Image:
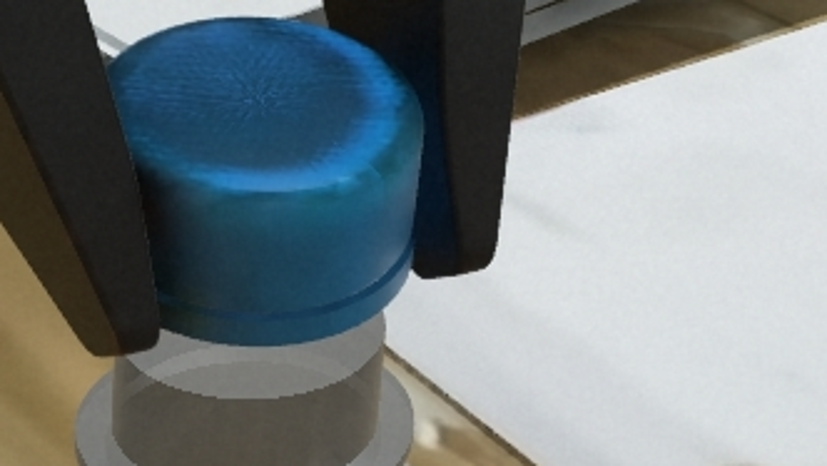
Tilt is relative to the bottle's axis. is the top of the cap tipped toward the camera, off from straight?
yes
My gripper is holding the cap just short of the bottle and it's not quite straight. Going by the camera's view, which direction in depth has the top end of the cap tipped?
Toward the camera
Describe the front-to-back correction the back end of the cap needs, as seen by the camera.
Leaning away from the camera
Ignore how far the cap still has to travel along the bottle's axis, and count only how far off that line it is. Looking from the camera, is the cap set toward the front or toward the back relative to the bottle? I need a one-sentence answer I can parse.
It is set toward the back.
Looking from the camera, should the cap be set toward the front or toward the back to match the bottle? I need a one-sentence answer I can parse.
It should be set toward the front.
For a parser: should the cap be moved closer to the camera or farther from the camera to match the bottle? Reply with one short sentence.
It should be moved closer to the camera.
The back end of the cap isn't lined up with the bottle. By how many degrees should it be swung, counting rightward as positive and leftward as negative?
-4°
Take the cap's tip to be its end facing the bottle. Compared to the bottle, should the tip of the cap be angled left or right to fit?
Right.
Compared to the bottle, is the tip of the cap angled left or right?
Left.
